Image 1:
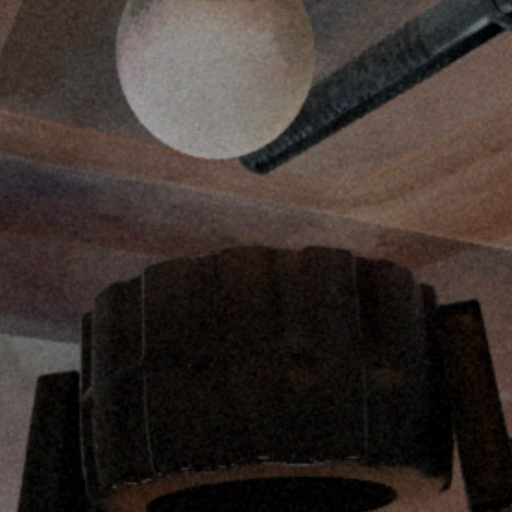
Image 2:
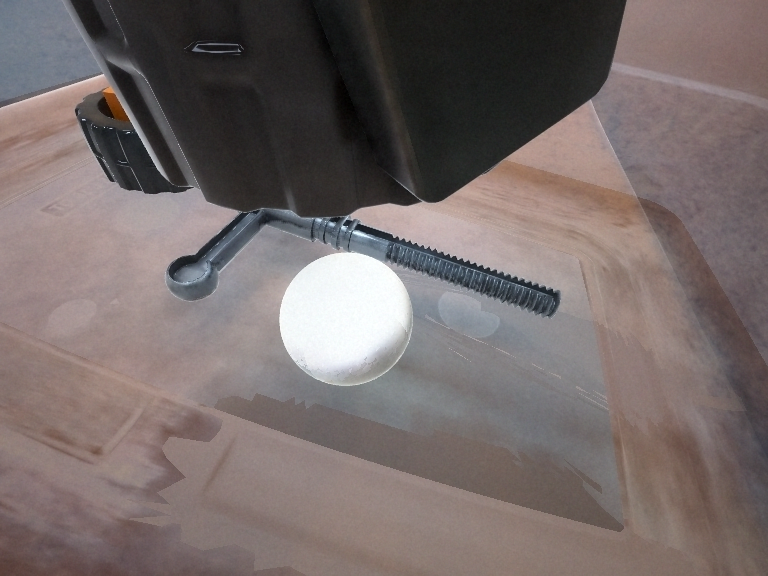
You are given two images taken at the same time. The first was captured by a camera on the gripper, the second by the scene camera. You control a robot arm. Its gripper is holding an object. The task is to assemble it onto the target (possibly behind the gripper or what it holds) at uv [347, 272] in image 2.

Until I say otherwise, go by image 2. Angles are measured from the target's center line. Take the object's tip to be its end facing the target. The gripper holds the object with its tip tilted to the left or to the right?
The tip is tilted to the right.
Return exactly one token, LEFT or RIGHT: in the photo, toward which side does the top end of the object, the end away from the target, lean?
LEFT
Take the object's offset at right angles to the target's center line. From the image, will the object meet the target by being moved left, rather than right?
No
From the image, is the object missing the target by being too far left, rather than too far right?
Yes
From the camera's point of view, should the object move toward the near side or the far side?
Toward the near side.
